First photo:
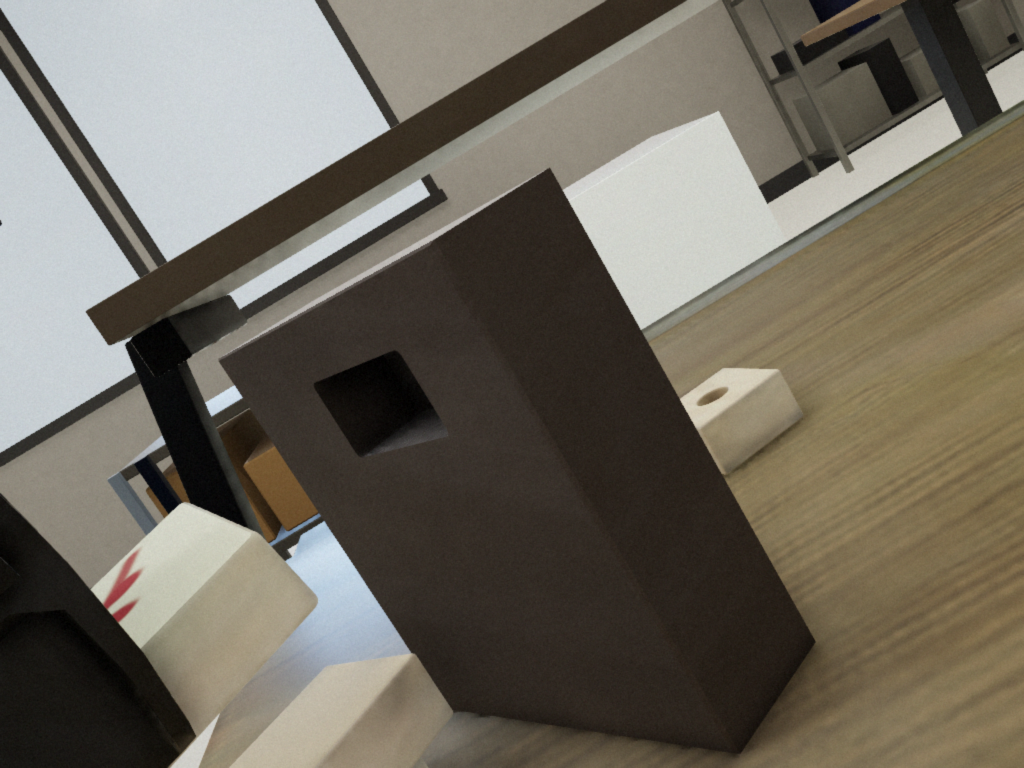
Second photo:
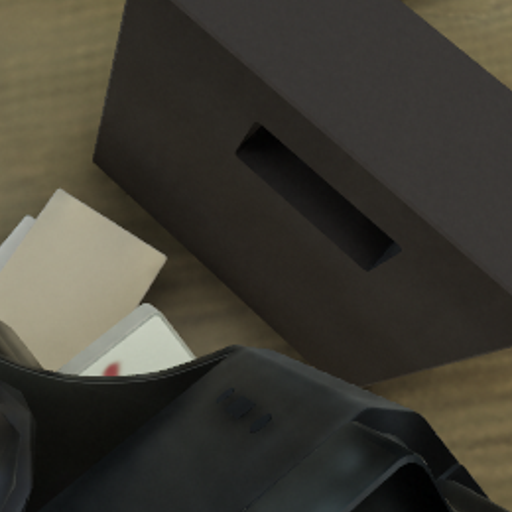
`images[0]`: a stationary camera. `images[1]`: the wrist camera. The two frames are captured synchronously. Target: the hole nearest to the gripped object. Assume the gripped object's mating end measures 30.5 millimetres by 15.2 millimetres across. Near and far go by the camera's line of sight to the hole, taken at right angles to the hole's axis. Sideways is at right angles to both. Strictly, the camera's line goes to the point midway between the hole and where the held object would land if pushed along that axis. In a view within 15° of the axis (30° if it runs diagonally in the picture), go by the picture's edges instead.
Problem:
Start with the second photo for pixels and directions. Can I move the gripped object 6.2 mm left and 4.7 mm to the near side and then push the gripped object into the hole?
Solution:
No. Swing the gripped object's tail end 7° right and 11° to the near side, pivoting on its leading end. Turn it 11° counterclockwise, as seen from its tail end. Then make that move, and guide it straight in.
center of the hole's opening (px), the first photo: [376, 408]
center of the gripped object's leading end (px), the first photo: [251, 544]
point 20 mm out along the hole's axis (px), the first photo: [290, 471]
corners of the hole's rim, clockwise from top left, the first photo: [311, 384], [397, 348], [450, 435], [359, 458]
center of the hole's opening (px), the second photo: [313, 198]
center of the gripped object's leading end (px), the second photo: [207, 371]
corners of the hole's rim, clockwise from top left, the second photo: [255, 119], [404, 249], [366, 272], [233, 154]
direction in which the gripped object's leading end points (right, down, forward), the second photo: [0.77, -0.63, 0.10]
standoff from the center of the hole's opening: 34.4 mm
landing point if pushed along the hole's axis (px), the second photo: [332, 230]
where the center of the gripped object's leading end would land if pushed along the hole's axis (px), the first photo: [408, 423]
